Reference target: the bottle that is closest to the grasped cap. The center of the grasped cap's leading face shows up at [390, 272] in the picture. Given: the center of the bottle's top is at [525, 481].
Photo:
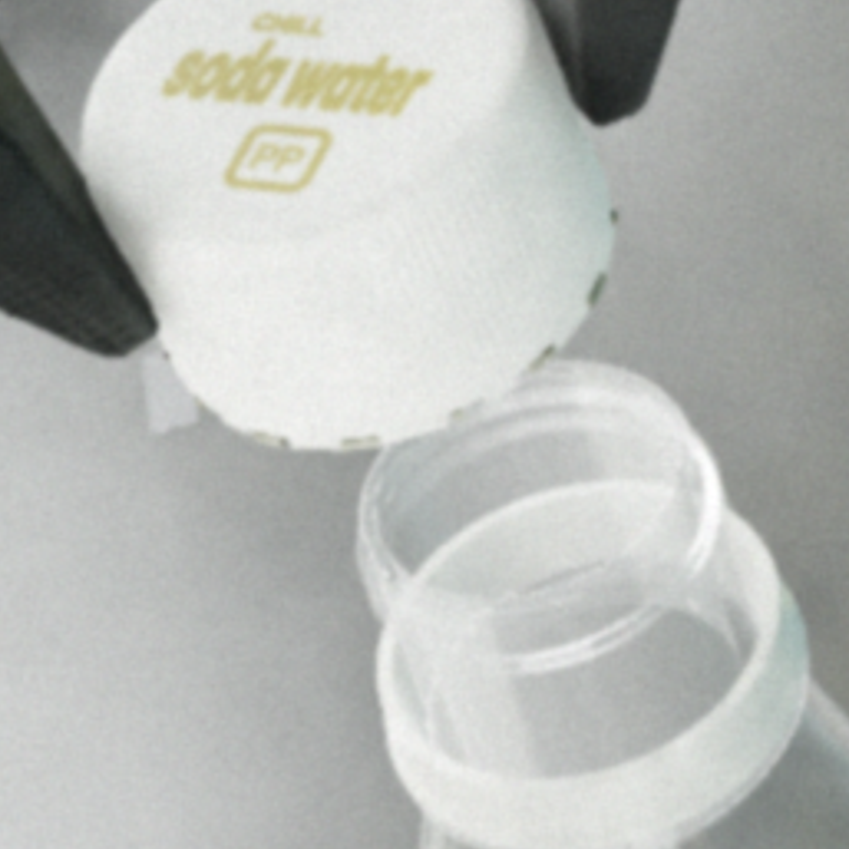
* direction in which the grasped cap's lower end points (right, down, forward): [0.23, 0.68, 0.70]
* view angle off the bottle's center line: 47°
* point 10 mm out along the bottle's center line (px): [491, 381]
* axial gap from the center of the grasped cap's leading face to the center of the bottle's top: 27 mm
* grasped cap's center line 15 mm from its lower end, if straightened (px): [327, 97]
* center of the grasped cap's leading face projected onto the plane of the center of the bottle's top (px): [494, 558]
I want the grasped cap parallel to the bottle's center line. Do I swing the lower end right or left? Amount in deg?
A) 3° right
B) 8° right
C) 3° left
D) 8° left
C
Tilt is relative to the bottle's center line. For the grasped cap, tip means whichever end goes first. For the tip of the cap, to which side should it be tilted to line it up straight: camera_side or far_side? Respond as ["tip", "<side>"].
["tip", "camera_side"]
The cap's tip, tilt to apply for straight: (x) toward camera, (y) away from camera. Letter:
x
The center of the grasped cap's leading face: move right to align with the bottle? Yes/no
yes
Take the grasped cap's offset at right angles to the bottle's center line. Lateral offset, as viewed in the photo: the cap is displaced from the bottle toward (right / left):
Left
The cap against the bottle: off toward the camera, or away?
toward the camera
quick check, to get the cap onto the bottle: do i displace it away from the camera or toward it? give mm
away from the camera, 6 mm
